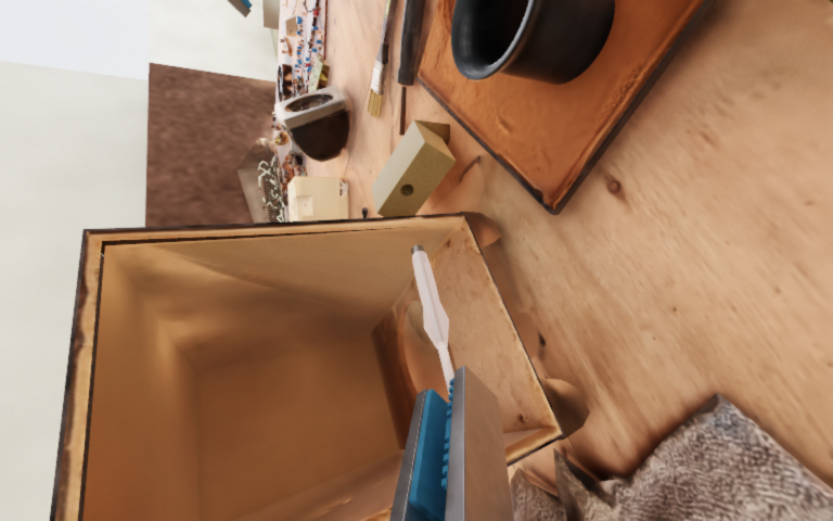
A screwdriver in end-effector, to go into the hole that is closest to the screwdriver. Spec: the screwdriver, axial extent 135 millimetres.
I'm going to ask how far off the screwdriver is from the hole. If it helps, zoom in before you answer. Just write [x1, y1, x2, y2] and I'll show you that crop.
[330, 150, 480, 300]
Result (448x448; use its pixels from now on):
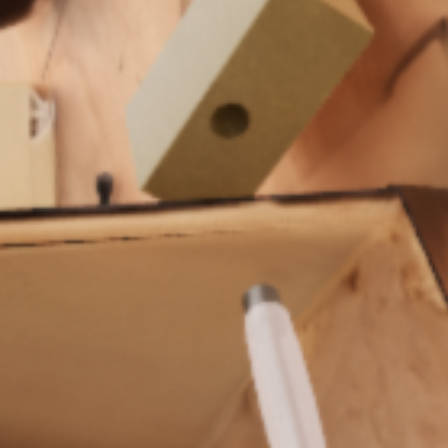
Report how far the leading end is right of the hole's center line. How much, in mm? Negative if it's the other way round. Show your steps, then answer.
Leading end at (260, 297), hole at (230, 121)
Gap along the axis ≈ 74.0 mm
Pushed straight in, it lands at (210, 127)
Its miss has a component of 20.7 px left
Scale that way ≈ 3.58 px/mm
Offset = 20.7 / 3.58 = 5.8 mm
Answer: -5.8
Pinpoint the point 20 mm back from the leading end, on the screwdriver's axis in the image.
(276, 358)
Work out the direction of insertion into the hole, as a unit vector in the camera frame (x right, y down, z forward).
[-0.19, -0.66, 0.72]
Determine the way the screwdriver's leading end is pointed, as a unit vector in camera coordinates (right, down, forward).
[-0.16, -0.65, 0.74]
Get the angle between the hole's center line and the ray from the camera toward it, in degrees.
32
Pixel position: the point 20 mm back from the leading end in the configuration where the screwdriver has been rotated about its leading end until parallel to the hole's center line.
(279, 359)
